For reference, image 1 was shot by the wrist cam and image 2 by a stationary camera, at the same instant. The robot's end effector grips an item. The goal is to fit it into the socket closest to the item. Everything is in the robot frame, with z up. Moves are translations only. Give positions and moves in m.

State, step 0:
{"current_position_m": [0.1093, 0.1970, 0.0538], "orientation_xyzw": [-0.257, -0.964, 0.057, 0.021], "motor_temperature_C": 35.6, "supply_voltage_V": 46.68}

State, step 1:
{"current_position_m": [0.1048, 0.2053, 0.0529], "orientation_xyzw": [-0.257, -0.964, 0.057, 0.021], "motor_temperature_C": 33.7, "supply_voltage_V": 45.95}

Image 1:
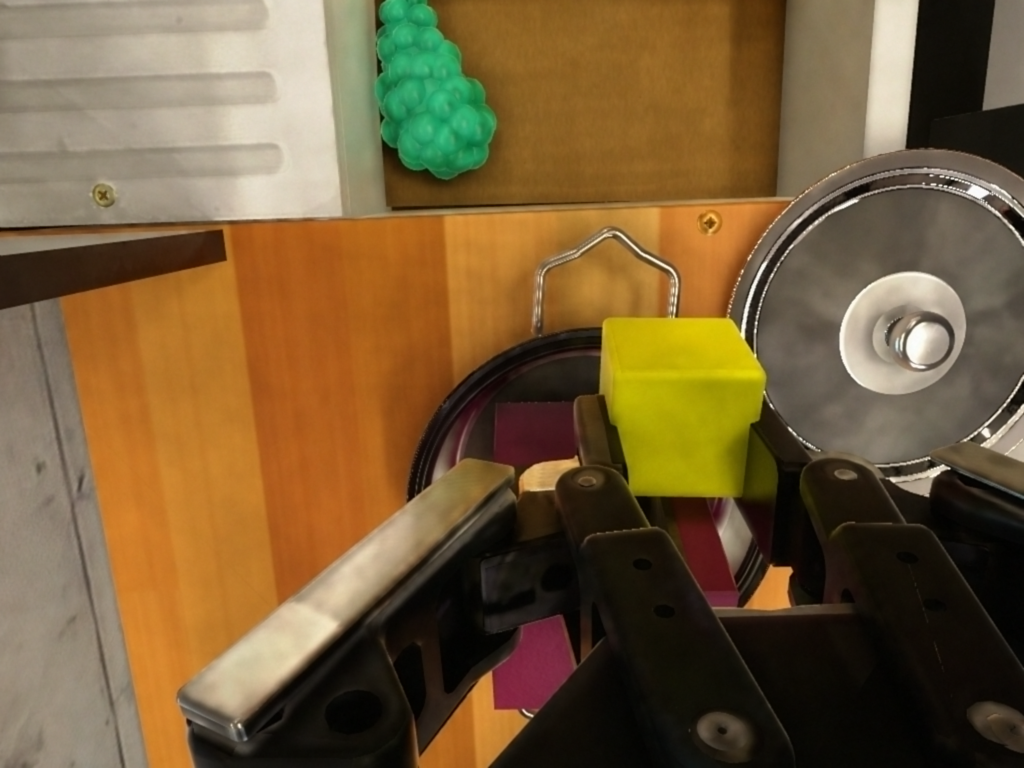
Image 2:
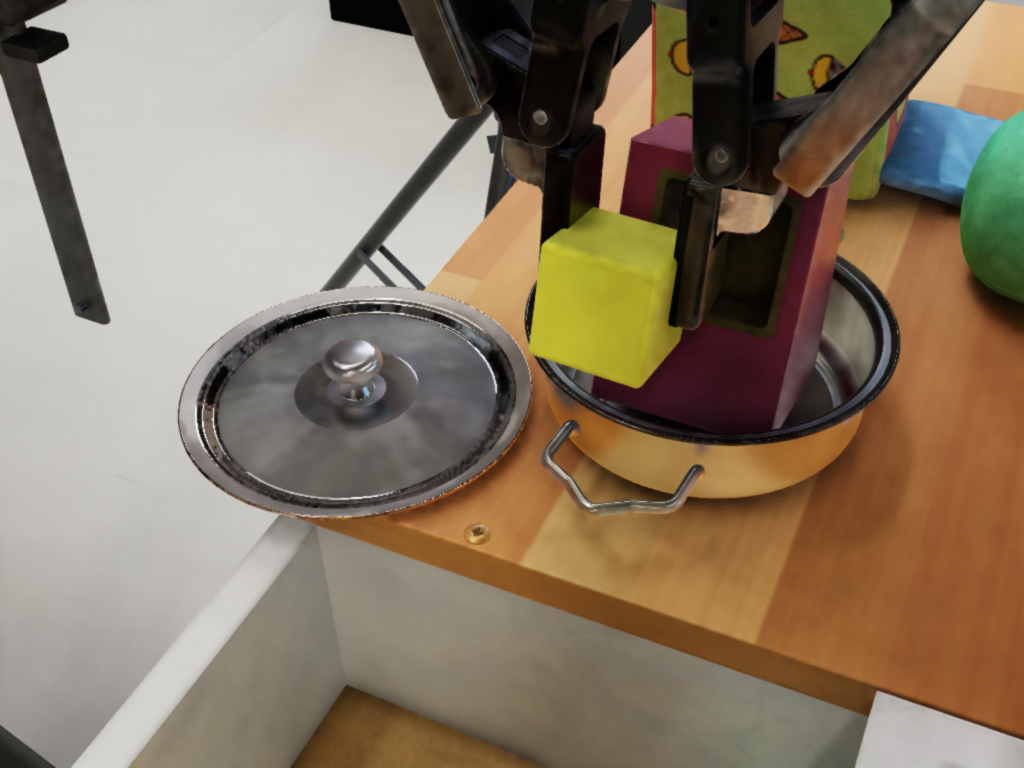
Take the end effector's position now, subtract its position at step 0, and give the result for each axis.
[-0.0045, 0.0083, -0.0009]
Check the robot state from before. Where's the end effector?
[0.1048, 0.2053, 0.0529]
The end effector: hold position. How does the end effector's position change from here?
[0.0000, 0.0000, 0.0000]
